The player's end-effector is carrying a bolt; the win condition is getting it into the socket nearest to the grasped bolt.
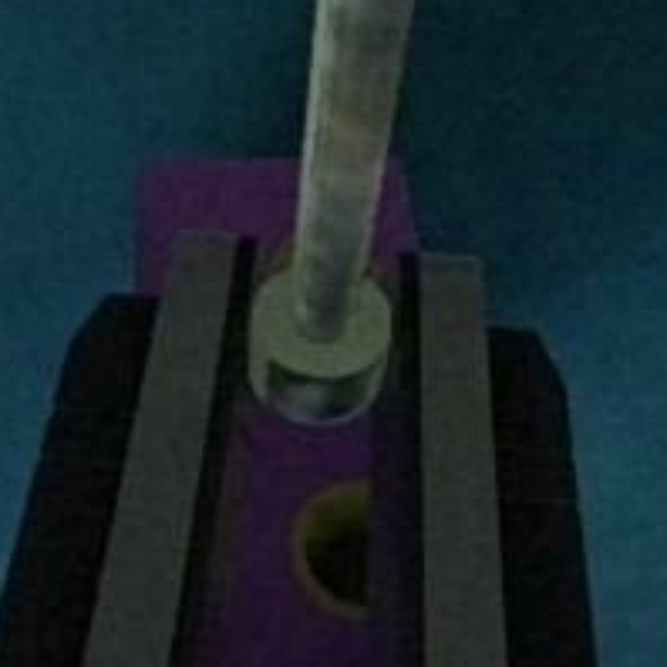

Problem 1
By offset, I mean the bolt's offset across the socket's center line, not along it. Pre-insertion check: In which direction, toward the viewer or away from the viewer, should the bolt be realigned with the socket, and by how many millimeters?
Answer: Away from the viewer, 2.5 mm
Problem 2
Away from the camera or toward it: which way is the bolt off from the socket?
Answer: toward
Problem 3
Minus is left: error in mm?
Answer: -8.6 mm
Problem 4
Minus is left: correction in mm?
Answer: 8.6 mm
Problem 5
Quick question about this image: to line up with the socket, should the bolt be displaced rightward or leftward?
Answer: It should be displaced rightward.
